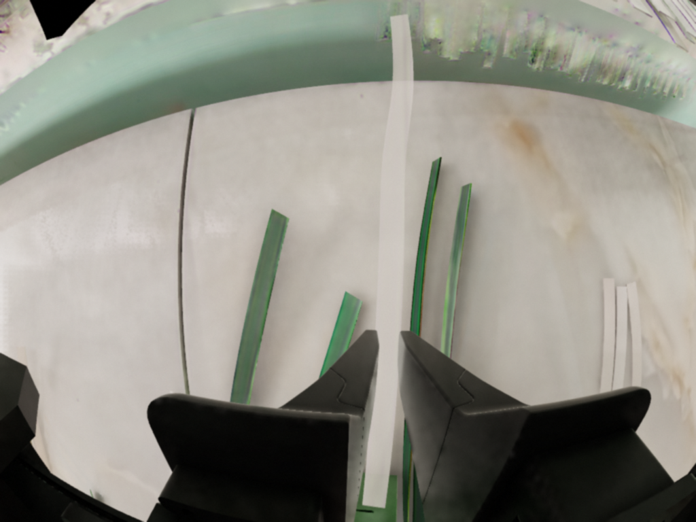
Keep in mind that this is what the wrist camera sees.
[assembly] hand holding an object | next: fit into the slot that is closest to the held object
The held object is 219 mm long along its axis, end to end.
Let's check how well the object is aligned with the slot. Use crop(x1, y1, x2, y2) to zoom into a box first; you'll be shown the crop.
crop(320, 412, 430, 522)
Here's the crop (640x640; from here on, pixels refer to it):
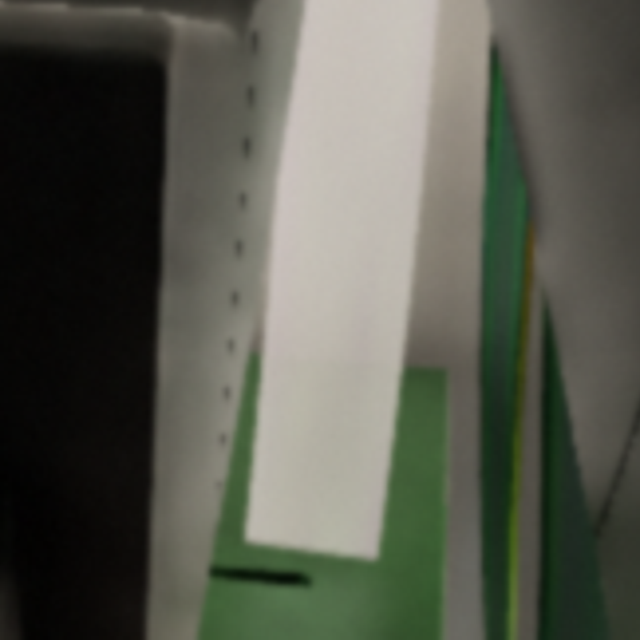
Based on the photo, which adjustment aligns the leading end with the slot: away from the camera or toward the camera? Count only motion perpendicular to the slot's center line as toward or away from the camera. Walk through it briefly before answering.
Leading end at (310, 550), slot at (233, 572)
Gap along the axis ≈ 0.8 mm
Pushed straight in, it lands at (309, 559)
Its miss has a component of 19.6 px away from the camera
Scale that way ≈ 7.95 px/mm
Offset = 19.6 / 7.95 = 2.5 mm
=> toward
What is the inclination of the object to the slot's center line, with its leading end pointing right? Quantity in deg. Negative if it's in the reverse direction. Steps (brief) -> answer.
Leading end at (310, 550)
30 mm back along its center line: (360, 174)
If it were straight, that would be at (353, 168)
The difference has a component of 7.1 px right
At about 16.24 px/mm, that's 7.1 / 16.24 = 0.4 mm
Its back end leans asin(0.4 / 30) = 1° that way, so its leading end points left
=> -1
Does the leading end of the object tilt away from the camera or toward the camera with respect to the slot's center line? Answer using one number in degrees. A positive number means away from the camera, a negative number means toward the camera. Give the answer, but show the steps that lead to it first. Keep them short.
If it were straight, the object would be seen about 56° from end-on
It's seen about 54° from end-on
Its back end leans 56 - 54 = 2° toward the camera, so its leading end points away from the camera
=> +2
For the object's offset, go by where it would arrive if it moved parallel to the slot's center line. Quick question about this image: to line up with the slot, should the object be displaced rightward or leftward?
It should be displaced leftward.
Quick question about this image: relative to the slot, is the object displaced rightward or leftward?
It's displaced rightward.
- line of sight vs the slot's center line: 55°
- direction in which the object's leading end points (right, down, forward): [-0.08, 0.99, -0.13]
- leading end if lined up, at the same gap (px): (234, 563)
